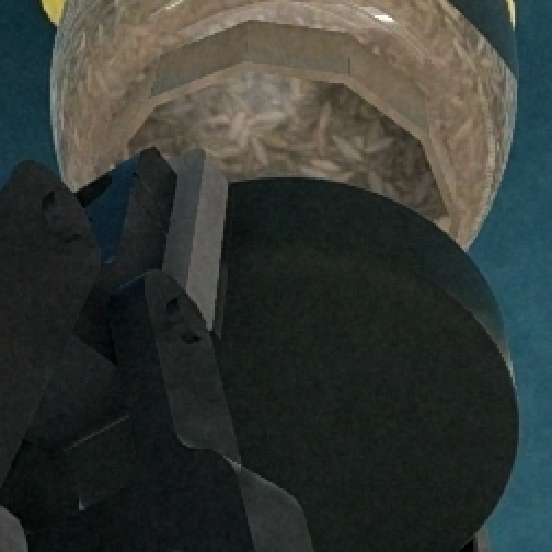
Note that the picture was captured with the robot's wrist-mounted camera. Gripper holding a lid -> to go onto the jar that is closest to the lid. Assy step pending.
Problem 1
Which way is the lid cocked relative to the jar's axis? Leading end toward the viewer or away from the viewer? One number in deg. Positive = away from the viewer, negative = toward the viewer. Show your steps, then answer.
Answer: If it were straight, the lid would be seen about 35° from end-on
It's seen about 36° from end-on
Its back end leans 36 - 35 = 1° away from the viewer, so its leading end points toward the viewer
Final answer: -1

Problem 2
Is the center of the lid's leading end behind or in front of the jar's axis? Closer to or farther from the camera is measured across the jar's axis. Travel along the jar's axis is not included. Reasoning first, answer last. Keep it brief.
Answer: Leading end at (288, 364), jar at (273, 239)
Gap along the axis ≈ 16.9 mm
Pushed straight on, it lands at (292, 302)
Its miss has a component of 61.2 px away from the viewer
Scale that way ≈ 5.58 px/mm
Offset = 61.2 / 5.58 = 11.0 mm
Final answer: Behind
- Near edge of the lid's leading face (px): (302, 171)
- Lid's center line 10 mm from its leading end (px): (286, 405)
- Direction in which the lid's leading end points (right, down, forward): [0.05, -0.62, 0.79]
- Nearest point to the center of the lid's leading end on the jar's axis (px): (268, 299)
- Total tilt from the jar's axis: 1°
